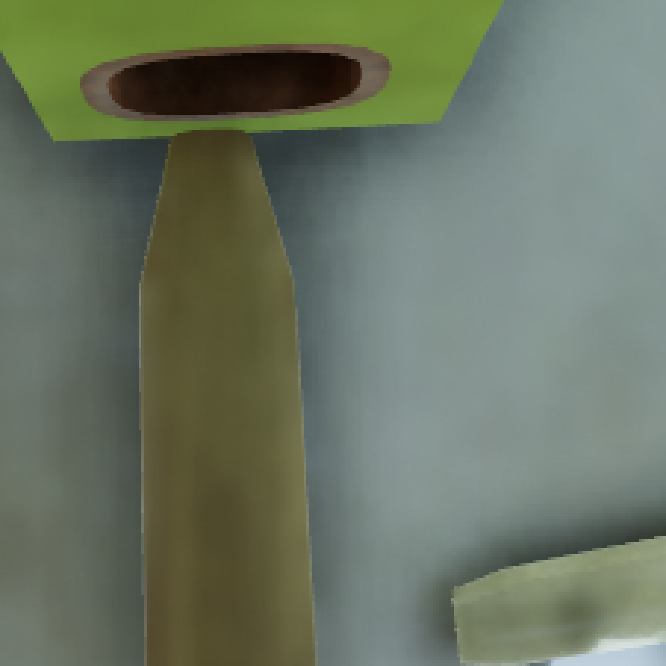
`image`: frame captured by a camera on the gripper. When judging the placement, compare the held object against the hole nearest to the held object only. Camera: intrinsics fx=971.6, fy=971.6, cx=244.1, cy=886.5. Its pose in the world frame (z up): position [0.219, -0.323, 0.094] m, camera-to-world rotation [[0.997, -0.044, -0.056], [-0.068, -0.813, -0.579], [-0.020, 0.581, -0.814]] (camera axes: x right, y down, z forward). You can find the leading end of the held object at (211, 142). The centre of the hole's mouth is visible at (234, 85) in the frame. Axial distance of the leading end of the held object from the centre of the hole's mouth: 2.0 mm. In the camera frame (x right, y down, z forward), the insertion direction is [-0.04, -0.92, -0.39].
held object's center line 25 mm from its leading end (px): (227, 568)
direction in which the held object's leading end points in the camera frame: [-0.04, -0.95, -0.32]
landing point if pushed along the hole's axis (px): (209, 102)
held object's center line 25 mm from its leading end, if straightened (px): (229, 567)
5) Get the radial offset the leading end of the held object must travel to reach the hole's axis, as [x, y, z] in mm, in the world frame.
[1.7, 0.5, 2.4]
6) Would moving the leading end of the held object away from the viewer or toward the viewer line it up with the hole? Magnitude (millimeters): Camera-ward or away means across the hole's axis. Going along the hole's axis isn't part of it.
toward, 2.5 mm
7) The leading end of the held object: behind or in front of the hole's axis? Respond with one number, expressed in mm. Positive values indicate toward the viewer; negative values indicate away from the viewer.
-2.5
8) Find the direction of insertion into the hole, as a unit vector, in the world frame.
[0.02, 0.98, -0.22]
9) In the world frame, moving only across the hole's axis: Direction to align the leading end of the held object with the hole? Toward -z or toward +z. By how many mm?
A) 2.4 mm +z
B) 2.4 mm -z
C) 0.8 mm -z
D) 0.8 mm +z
A
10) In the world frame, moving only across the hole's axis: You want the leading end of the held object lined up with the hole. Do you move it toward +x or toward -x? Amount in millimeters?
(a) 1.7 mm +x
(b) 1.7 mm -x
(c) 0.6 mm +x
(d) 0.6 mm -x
a
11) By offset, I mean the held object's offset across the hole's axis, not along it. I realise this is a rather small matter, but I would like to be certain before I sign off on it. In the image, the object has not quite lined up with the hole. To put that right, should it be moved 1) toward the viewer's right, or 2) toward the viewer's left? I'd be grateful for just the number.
1
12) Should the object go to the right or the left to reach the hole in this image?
The right
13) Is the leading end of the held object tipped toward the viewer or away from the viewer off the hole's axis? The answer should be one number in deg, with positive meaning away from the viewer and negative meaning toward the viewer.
4
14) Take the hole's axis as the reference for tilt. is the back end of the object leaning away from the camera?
no
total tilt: 4°
